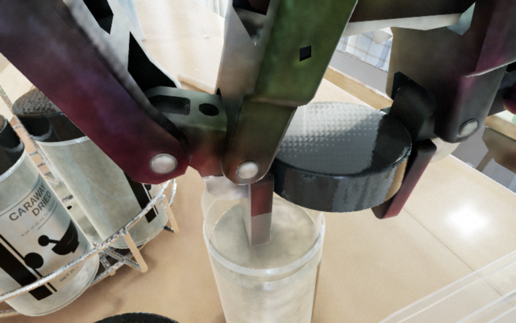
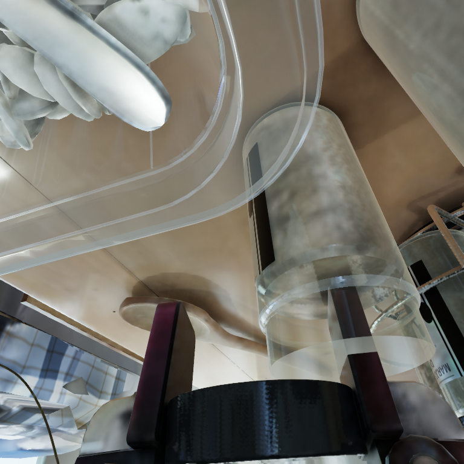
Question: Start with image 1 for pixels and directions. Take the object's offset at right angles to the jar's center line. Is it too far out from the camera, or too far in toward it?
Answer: Too far out from the camera, 8.8 mm.
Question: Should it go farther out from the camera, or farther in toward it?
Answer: Farther in toward the camera, 8.8 mm.
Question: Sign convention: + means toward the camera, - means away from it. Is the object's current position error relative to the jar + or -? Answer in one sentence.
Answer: The error is -.
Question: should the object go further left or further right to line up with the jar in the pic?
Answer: further left
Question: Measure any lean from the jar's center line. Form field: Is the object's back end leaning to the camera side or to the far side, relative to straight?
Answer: The back end leans 2° to the far side.
